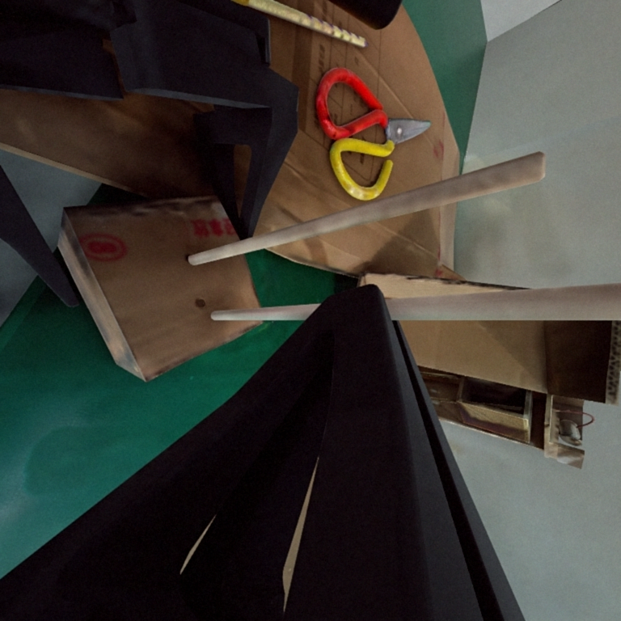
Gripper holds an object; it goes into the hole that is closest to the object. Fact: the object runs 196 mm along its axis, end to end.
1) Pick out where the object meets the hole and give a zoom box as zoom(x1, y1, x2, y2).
zoom(170, 260, 270, 360)
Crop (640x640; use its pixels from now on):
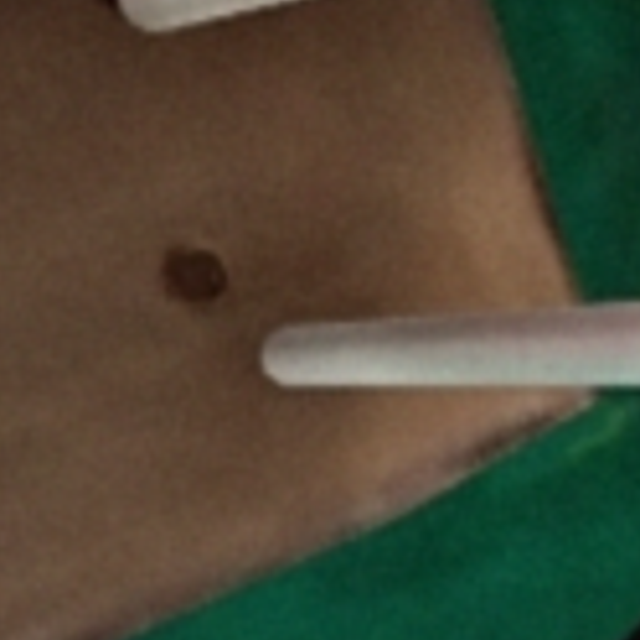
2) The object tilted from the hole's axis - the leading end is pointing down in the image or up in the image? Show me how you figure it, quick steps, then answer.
Leading end at (287, 355)
30 mm back along its center line: (442, 350)
If it were straight, that would be at (477, 368)
The difference has a component of 17.6 px up in the image
At about 14.36 px/mm, that's 17.6 / 14.36 = 1.2 mm
Its tail end leans asin(1.2 / 30) = 2° that way, so its leading end points down in the image
=> Down
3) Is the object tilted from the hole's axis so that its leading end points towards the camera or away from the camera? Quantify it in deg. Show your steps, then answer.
Leading end at (287, 355)
30 mm back along its center line: (442, 350)
If it were straight, that would be at (477, 368)
The difference has a component of 34.5 px towards the camera
At about 12.72 px/mm, that's 34.5 / 12.72 = 2.7 mm
Its tail end leans asin(2.7 / 30) = 5° that way, so its leading end points away from the camera
=> Away, 5°
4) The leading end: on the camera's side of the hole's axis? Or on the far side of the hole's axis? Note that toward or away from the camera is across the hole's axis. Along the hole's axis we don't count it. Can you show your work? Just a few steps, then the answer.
Leading end at (287, 355), hole at (199, 276)
Gap along the axis ≈ 3.1 mm
Pushed straight in, it lands at (271, 354)
Its miss has a component of 74.4 px away from the camera
Scale that way ≈ 11.85 px/mm
Offset = 74.4 / 11.85 = 6.3 mm
=> Far side
